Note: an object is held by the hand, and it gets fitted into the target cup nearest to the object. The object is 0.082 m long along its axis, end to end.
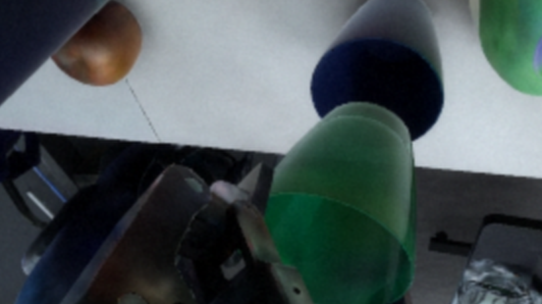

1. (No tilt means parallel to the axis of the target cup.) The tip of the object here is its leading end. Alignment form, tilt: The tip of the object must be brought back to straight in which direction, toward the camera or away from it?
The tip must be brought back 4° toward the camera.

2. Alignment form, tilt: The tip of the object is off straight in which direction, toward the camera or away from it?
The tip is off straight by 4° away from the camera.
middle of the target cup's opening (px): (375, 98)
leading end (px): (365, 142)
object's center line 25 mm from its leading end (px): (354, 172)
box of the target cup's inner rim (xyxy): [313, 38, 441, 146]
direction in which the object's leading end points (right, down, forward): [0.26, -0.73, 0.63]
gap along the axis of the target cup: 37.0 mm
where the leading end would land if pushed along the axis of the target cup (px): (376, 99)
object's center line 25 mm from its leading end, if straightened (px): (355, 175)
